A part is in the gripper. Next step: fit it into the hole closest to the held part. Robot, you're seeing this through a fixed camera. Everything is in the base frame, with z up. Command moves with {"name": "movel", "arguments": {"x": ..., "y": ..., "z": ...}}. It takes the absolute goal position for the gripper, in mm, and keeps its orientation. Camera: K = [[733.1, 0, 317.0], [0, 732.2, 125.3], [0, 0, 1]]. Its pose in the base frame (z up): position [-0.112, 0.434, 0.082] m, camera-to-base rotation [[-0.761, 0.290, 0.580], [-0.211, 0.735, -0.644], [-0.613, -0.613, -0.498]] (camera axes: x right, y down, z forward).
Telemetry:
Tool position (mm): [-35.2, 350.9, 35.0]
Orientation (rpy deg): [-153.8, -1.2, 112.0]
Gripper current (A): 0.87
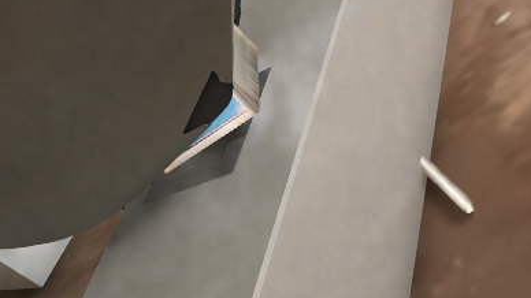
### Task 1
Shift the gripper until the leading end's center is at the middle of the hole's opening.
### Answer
{"name": "movel", "arguments": {"x": -33.3, "y": 354.8, "z": 32.9}}
